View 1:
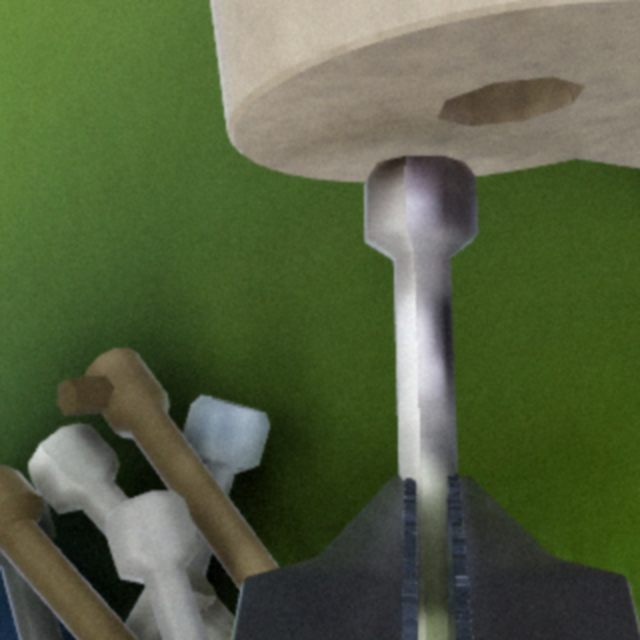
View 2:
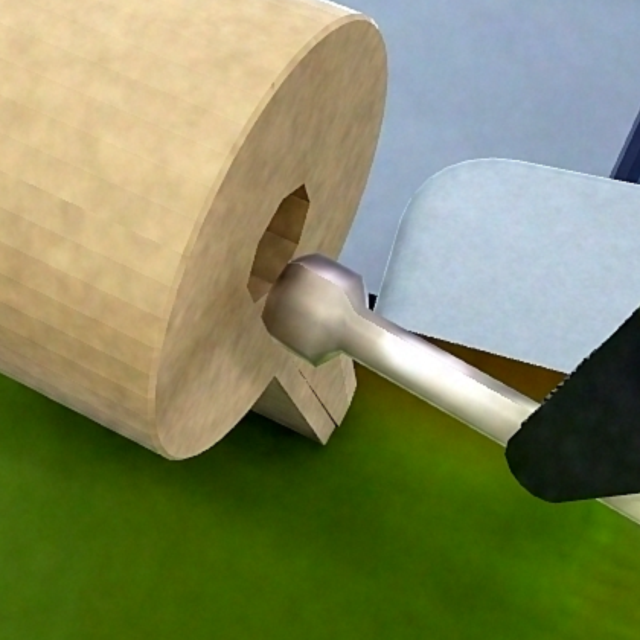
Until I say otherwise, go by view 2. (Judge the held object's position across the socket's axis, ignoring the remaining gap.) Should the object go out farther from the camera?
Yes

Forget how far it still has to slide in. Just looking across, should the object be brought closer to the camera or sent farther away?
farther away

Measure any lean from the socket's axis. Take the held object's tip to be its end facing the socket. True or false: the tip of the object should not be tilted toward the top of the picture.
True

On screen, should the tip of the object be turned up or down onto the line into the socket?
down

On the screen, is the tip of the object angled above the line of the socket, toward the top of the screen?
Yes

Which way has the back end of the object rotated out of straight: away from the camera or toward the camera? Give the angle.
Toward the camera, 5°

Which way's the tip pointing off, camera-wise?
Away from the camera.

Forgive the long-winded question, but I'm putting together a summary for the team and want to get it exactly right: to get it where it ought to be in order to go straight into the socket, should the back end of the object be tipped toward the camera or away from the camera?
Away

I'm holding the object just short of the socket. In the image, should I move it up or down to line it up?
up

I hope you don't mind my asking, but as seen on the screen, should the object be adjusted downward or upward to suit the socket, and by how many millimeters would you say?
Upward, 4.6 mm
